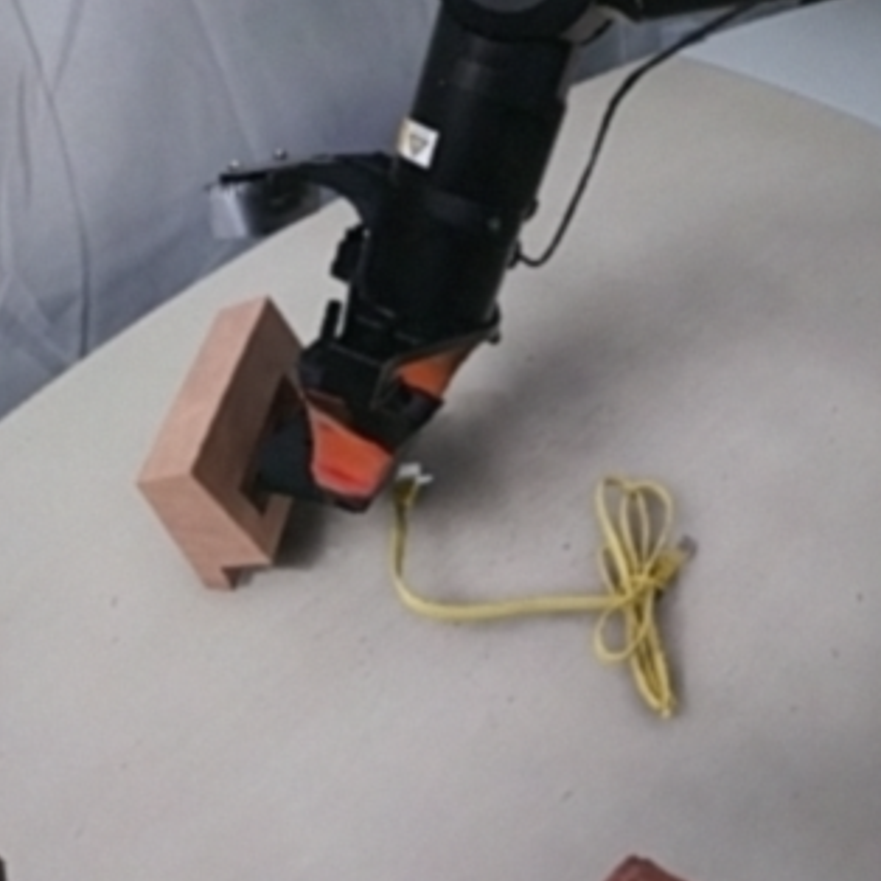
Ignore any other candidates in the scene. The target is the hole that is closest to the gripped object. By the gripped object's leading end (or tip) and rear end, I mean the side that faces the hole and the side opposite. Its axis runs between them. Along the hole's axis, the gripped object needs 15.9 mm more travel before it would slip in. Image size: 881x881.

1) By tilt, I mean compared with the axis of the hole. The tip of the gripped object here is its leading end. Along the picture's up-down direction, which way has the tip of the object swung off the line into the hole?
Upward
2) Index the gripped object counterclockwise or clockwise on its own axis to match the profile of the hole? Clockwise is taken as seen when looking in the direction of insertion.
counterclockwise
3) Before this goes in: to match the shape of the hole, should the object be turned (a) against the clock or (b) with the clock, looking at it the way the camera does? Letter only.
a
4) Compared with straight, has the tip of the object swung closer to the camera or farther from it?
closer
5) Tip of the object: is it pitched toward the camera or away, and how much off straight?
Toward, 6°
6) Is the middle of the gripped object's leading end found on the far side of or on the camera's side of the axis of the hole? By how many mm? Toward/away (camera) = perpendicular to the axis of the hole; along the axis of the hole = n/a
Unclear from this view: somewhere between 7.0 mm to the camera's side and 5.0 mm to the far side. A closer look or another angle would help.
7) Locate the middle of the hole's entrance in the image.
(273, 441)
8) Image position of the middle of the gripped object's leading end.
(298, 432)
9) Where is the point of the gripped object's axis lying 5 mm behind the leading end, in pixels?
(307, 433)
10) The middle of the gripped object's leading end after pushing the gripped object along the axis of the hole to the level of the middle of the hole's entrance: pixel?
(272, 437)
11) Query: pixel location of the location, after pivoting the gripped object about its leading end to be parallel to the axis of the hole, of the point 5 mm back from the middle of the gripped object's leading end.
(307, 430)
